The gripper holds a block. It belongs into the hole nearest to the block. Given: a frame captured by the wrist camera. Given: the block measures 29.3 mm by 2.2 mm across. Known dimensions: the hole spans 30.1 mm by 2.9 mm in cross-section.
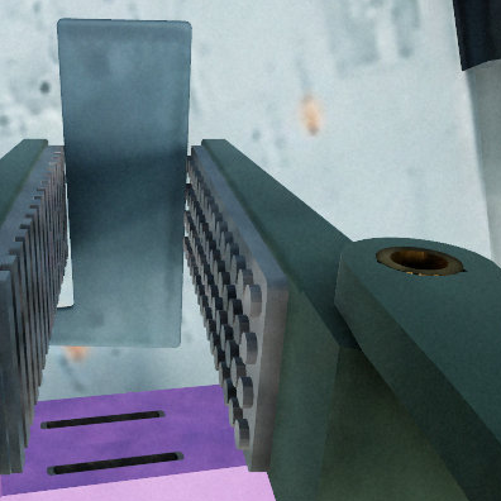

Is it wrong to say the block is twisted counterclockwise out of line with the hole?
Yes

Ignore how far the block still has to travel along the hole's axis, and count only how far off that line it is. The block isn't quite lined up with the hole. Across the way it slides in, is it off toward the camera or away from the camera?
toward

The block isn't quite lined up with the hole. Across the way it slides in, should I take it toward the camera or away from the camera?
away

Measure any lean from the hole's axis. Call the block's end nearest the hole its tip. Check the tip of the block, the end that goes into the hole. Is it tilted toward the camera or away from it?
Away from it

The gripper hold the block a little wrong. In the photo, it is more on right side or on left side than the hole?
Left side

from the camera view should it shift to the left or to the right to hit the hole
to the right
